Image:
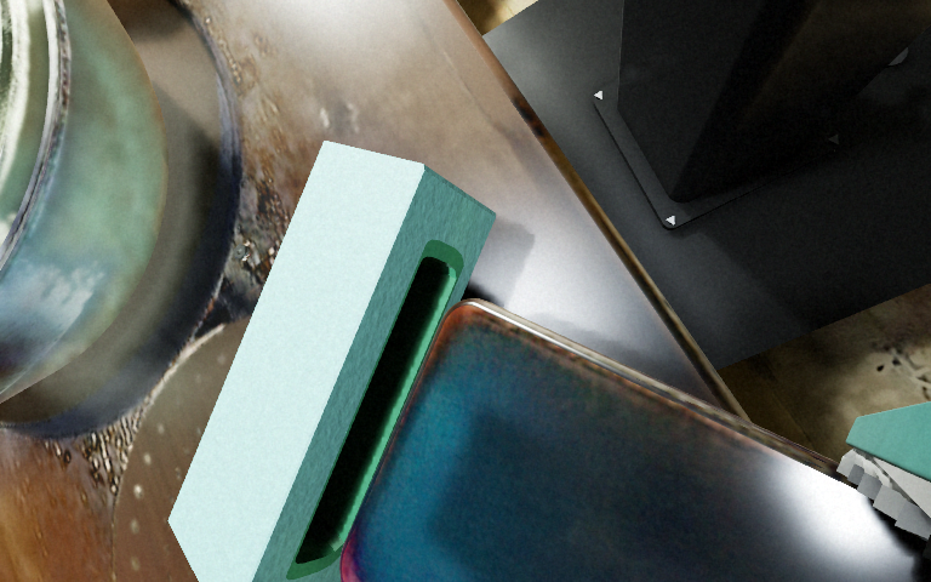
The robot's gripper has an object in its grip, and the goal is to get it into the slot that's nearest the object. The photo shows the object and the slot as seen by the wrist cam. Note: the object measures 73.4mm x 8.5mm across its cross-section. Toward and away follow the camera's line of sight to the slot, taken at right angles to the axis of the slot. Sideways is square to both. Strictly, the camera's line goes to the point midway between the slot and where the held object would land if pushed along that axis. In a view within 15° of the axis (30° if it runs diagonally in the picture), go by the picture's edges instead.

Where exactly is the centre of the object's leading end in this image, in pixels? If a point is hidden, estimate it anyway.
(400, 432)
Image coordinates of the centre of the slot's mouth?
(379, 412)
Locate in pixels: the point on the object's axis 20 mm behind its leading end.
(460, 482)
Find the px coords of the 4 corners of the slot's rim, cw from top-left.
(424, 253), (460, 269), (340, 551), (292, 566)
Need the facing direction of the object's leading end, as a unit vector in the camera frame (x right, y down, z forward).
[-0.72, -0.33, 0.61]
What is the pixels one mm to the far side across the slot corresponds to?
2.6
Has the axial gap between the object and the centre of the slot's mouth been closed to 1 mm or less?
No
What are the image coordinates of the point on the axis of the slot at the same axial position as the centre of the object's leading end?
(397, 426)
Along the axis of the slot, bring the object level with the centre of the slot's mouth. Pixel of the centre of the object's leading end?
(382, 417)
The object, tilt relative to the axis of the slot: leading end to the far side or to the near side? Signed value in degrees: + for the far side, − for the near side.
0
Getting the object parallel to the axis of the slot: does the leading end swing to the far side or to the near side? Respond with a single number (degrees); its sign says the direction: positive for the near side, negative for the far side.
0
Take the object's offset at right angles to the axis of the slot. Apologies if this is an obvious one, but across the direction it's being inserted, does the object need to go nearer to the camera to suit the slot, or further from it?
nearer
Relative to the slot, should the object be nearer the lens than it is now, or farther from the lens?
Nearer
